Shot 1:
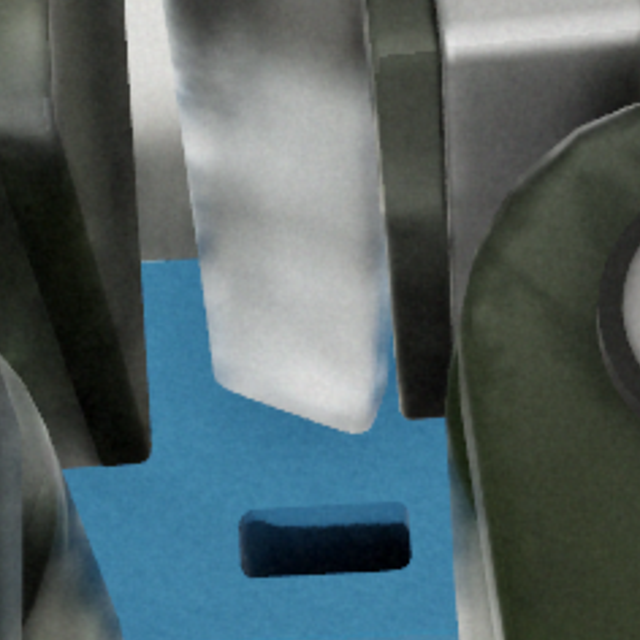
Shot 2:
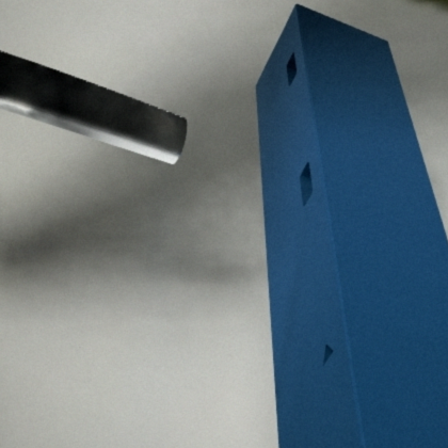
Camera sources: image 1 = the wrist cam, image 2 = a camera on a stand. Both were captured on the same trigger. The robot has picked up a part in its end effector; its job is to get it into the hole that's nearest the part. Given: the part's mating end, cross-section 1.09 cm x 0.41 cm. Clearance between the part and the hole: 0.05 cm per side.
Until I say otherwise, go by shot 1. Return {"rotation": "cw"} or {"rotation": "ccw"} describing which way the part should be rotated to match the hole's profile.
{"rotation": "ccw"}

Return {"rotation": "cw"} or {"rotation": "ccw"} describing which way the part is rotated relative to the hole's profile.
{"rotation": "cw"}

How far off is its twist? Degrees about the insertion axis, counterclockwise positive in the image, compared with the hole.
-24
